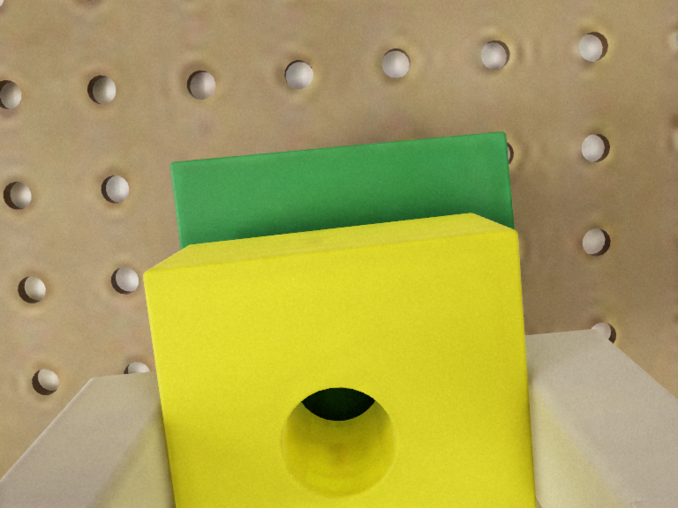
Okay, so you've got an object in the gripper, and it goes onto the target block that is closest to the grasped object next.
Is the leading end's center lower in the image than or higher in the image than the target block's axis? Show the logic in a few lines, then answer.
Leading end at [346, 377], target block at [356, 316]
Gap along the axis ≈ 6.5 mm
Pushed straight on, it lands at [346, 366]
Its miss has a component of 50.7 px down in the image
Scale that way ≈ 5.39 px/mm
Offset = 50.7 / 5.39 = 9.4 mm
Answer: Lower
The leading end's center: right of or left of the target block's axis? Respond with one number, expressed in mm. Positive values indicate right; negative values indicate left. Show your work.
Leading end at [346, 377], target block at [356, 316]
Gap along the axis ≈ 6.5 mm
Pushed straight on, it lands at [346, 366]
Its miss has a component of 10.0 px left
Scale that way ≈ 5.52 px/mm
Offset = 10.0 / 5.52 = 1.8 mm
Answer: -1.8
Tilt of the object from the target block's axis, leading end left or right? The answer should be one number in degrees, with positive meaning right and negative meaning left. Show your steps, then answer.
Leading end at [346, 377]
30 mm back along its center line: [350, 442]
If it were straight, that would be at [348, 443]
The difference has a component of 2.5 px right
At about 7.5 px/mm, that's 2.5 / 7.5 = 0.3 mm
Its tail end leans asin(0.3 / 30) = 1° that way, so its leading end points left
Answer: -1
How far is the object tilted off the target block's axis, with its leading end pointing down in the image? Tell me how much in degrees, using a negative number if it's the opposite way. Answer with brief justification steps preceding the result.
Leading end at [346, 377]
30 mm back along its center line: [350, 442]
If it were straight, that would be at [348, 443]
The difference has a component of 0.3 px up in the image
At about 7.18 px/mm, that's 0.3 / 7.18 = 0.0 mm
Its tail end leans asin(0.0 / 30) = 0° that way
Answer: 0
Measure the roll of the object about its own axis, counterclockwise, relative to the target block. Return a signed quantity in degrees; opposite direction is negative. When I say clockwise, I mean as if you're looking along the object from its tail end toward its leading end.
+1
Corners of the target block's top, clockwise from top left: [166, 161], [514, 126], [536, 463], [208, 493]
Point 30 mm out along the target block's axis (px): [360, 361]
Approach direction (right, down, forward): [0.00, -0.13, 0.99]
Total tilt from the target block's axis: 1°
